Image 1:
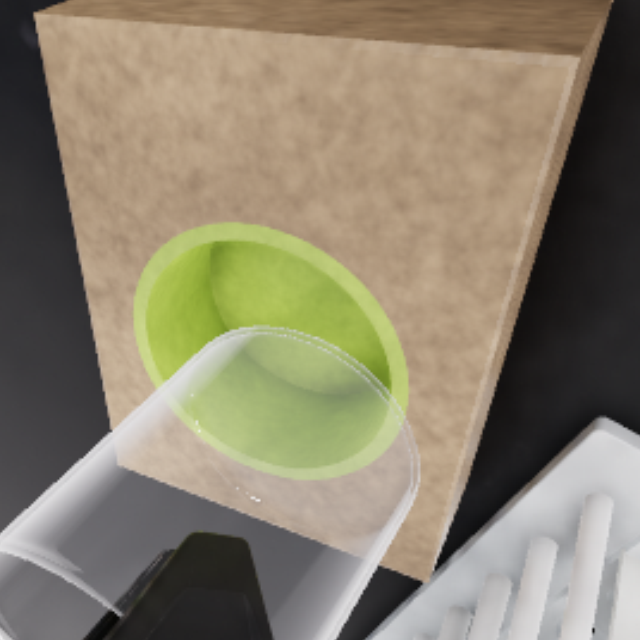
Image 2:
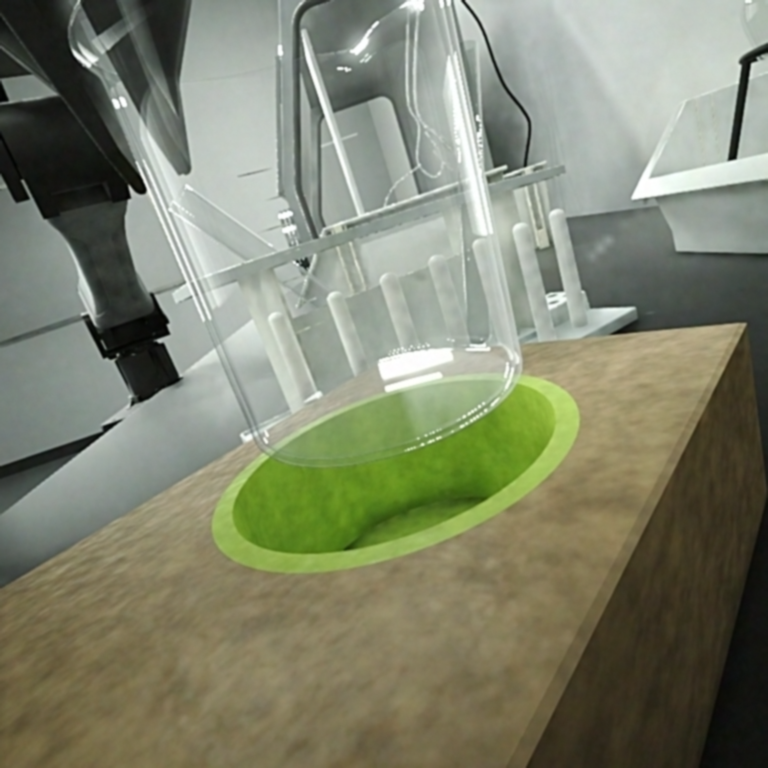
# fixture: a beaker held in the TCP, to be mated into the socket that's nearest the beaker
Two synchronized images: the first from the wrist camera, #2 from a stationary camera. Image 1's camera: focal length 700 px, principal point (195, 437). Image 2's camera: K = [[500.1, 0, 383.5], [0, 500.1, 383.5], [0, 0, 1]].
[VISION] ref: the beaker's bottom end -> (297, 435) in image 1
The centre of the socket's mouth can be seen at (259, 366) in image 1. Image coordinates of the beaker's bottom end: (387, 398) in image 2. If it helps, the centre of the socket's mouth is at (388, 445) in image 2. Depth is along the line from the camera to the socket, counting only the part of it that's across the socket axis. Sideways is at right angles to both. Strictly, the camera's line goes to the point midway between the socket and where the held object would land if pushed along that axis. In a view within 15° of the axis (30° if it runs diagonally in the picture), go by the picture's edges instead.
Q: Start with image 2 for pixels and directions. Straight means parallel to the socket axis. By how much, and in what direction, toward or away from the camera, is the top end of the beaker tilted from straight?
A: 4° toward the camera
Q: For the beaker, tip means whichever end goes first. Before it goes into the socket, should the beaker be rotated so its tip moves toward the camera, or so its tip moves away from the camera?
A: It should be rotated so its tip moves toward the camera.
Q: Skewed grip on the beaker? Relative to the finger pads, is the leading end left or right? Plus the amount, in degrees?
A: left, 7 degrees
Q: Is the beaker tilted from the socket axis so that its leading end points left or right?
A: left
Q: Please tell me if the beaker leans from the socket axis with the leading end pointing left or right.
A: left
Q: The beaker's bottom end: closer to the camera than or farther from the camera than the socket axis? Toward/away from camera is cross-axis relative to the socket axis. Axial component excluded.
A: farther
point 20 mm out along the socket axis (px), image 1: (225, 409)
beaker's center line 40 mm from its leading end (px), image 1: (221, 529)
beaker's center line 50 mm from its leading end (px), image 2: (328, 205)
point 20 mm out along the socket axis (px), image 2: (360, 364)
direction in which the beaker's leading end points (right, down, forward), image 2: [0.28, 0.90, 0.34]
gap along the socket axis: 3.9 mm
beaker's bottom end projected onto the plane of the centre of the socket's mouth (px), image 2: (392, 411)
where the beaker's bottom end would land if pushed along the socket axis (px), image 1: (303, 426)
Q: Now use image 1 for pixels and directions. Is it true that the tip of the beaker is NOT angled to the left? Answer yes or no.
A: yes
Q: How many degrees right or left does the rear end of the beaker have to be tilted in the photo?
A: 4° right.
